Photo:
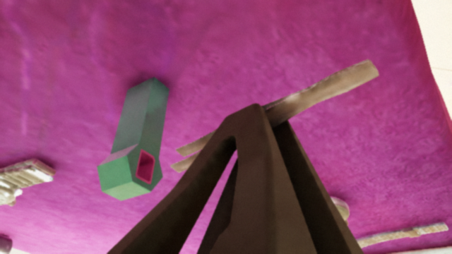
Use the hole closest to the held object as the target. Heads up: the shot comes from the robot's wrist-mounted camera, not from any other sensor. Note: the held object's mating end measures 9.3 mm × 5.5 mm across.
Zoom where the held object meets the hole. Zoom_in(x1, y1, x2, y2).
zoom_in(120, 100, 240, 220)
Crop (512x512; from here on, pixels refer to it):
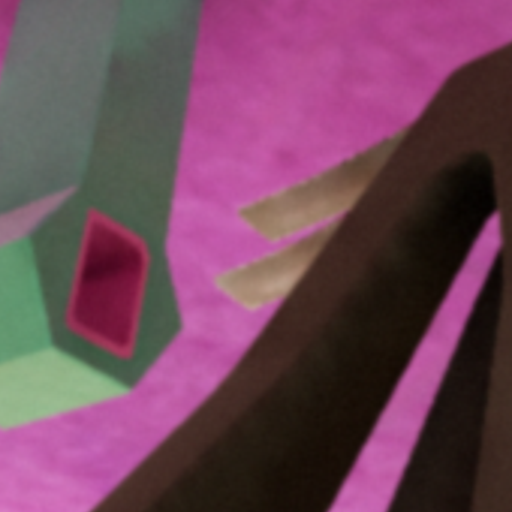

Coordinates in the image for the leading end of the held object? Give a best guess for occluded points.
(241, 260)

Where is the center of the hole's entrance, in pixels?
(109, 284)

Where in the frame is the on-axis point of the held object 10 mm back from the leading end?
(319, 222)

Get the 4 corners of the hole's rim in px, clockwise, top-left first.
(92, 218), (145, 251), (127, 350), (71, 319)

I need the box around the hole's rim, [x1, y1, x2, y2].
[71, 218, 145, 350]

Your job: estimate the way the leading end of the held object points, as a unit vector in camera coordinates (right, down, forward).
[-0.76, 0.39, 0.52]

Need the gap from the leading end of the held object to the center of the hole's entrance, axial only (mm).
19.1 mm

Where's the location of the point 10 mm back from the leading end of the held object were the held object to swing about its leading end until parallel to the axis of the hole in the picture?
(325, 232)

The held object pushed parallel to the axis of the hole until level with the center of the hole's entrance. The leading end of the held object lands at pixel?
(94, 309)

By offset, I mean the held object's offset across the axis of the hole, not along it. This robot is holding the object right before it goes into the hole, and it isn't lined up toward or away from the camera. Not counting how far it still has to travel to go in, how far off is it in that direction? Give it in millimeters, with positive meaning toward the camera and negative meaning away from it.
+3.1 mm

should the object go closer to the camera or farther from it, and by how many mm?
farther from the camera, 3.1 mm

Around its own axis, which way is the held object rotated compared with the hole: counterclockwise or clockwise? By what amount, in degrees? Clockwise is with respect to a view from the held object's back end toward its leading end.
Clockwise, 11°

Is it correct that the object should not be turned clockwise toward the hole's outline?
Yes

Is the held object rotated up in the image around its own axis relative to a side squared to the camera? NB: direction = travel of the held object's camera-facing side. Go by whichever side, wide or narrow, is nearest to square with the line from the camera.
No

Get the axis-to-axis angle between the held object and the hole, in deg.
6°
